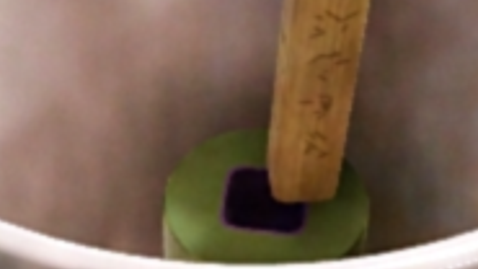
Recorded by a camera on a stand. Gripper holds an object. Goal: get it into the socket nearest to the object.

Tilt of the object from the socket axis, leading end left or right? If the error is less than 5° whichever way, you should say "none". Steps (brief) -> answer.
Leading end at (300, 179)
10 mm back along its center line: (309, 117)
If it were straight, that would be at (306, 113)
The difference has a component of 3.4 px right
At about 9.83 px/mm, that's 3.4 / 9.83 = 0.3 mm
Its upper end leans asin(0.3 / 10) = 2° that way, so its leading end points left
Final answer: none
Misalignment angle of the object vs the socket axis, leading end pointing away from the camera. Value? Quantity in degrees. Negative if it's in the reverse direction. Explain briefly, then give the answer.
Leading end at (300, 179)
10 mm back along its center line: (309, 117)
If it were straight, that would be at (306, 113)
The difference has a component of 4.1 px toward the camera
At about 6.89 px/mm, that's 4.1 / 6.89 = 0.6 mm
Its upper end leans asin(0.6 / 10) = 3° that way, so its leading end points away from the camera
Final answer: 3
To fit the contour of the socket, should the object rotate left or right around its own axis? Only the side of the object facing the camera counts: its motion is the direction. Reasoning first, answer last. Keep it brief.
Across its leading end, its midline runs from (268, 180) to (332, 177)
Matched to the socket, that would run from (268, 174) to (333, 183)
So it's rolled about 14° right
Final answer: Left
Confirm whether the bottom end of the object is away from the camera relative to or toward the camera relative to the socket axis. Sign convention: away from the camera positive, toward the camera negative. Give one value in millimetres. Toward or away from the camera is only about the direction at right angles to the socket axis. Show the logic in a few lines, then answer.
Leading end at (300, 179), socket at (265, 199)
Gap along the axis ≈ 1.4 mm
Pushed straight in, it lands at (299, 187)
Its miss has a component of 14.3 px away from the camera
Scale that way ≈ 6.88 px/mm
Offset = 14.3 / 6.88 = 2.1 mm
Final answer: 2.1
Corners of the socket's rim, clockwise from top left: (231, 166), (309, 174), (302, 234), (220, 225)
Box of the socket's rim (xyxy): [220, 166, 309, 234]
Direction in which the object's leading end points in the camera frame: [0.01, 0.63, 0.77]
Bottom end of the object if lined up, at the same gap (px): (266, 190)
